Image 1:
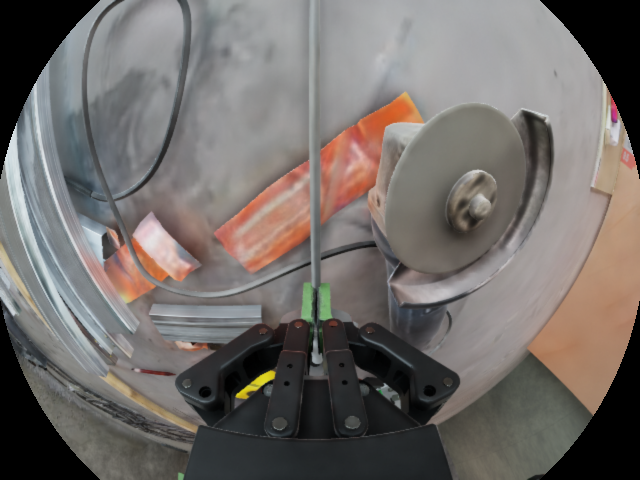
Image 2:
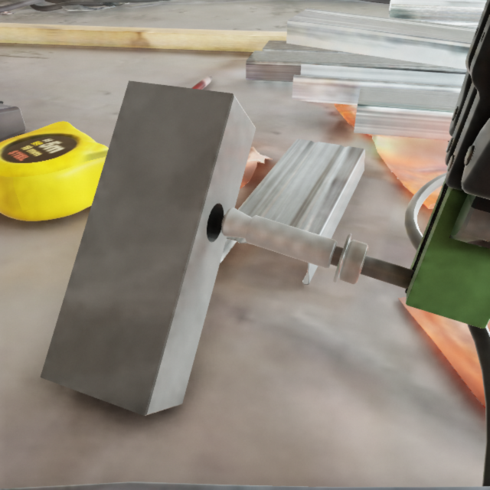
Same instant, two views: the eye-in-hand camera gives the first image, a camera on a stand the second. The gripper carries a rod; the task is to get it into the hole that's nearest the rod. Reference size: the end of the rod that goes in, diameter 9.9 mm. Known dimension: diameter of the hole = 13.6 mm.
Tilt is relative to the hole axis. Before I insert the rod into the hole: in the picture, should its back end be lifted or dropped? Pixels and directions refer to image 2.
Lifted
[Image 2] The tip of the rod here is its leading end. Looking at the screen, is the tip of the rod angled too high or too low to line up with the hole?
Too high
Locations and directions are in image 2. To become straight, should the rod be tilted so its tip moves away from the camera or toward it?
It should be tilted so its tip moves away from the camera.
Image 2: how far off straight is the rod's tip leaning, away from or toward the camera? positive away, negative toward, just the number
-6°
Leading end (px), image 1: [317, 360]
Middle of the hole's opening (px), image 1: [315, 360]
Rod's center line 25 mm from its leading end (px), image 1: [317, 343]
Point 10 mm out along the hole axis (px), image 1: [315, 355]
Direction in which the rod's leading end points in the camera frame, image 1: [0.00, 0.92, 0.38]
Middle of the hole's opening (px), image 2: [215, 222]
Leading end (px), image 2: [223, 220]
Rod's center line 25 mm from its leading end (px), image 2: [294, 242]
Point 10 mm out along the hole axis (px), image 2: [242, 228]
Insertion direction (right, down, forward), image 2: [-0.92, -0.21, 0.32]
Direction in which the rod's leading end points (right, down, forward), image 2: [-0.93, -0.30, 0.21]
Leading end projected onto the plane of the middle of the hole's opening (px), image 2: [213, 217]
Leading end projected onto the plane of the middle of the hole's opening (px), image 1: [317, 362]
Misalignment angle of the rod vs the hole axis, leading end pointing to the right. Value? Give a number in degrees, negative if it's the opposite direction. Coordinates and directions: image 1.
4
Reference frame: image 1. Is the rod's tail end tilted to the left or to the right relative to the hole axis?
Left
